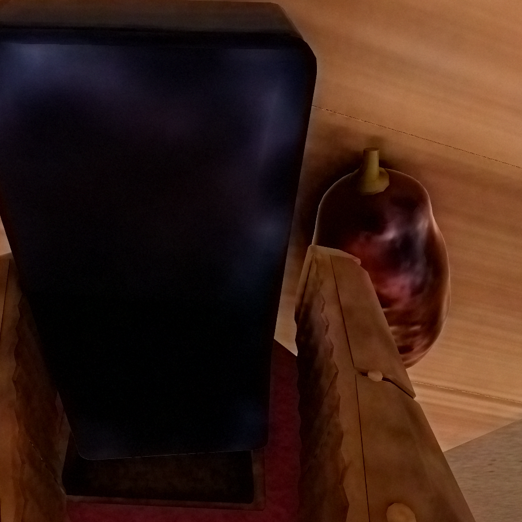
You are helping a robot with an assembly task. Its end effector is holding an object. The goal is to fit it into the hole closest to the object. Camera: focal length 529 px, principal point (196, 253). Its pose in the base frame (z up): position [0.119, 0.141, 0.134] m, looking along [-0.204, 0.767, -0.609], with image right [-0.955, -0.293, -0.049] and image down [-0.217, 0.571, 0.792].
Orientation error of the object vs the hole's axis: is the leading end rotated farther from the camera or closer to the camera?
closer
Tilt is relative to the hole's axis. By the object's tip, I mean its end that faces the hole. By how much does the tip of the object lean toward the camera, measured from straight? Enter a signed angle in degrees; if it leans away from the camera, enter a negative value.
13.2°
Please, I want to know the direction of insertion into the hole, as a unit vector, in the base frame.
[-0.28, 0.96, 0.00]
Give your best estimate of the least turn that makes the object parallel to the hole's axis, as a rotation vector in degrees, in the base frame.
[-13, -4, -2]
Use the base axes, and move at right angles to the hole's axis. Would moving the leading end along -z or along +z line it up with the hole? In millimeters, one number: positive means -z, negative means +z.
-6.9
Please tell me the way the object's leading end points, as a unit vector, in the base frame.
[-0.31, 0.92, 0.23]
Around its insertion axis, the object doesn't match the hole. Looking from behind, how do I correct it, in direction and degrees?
Clockwise by 5.6°
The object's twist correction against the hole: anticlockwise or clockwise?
The twist correction is clockwise.
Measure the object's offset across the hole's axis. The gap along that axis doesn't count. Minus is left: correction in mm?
-5.4 mm
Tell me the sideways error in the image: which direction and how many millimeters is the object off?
Right, 5.4 mm
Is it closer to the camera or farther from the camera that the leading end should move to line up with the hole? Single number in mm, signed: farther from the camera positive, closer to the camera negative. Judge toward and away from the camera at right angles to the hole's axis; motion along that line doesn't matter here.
-6.0
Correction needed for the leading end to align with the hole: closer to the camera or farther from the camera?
closer
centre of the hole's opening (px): (160, 445)
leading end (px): (173, 416)
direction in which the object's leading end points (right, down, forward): [0.02, 0.77, 0.63]
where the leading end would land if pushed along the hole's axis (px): (174, 426)
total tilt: 13.2 deg
